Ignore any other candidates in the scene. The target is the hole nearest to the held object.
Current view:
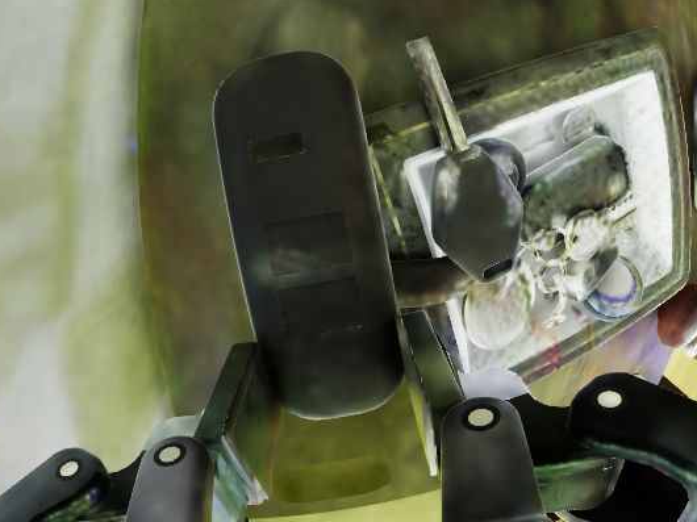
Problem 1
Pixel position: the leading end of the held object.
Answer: (345, 411)

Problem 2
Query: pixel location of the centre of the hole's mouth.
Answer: (331, 480)

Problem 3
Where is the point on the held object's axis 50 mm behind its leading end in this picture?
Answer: (306, 228)

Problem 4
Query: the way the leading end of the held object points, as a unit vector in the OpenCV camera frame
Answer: [0.19, 0.98, 0.01]

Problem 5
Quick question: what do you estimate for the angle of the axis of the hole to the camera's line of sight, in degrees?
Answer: 37 deg

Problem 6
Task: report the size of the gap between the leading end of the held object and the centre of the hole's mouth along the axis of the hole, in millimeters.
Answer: 29.1 mm

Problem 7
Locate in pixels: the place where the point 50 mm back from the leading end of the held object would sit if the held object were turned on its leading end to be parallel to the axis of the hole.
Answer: (303, 239)

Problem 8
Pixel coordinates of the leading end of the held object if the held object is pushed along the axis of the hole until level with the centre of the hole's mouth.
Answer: (361, 472)

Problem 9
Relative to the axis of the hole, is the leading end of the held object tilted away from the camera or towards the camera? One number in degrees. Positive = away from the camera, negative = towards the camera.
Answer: -14

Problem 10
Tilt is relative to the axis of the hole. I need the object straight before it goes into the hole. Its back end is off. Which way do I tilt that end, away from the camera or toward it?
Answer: Toward the camera.
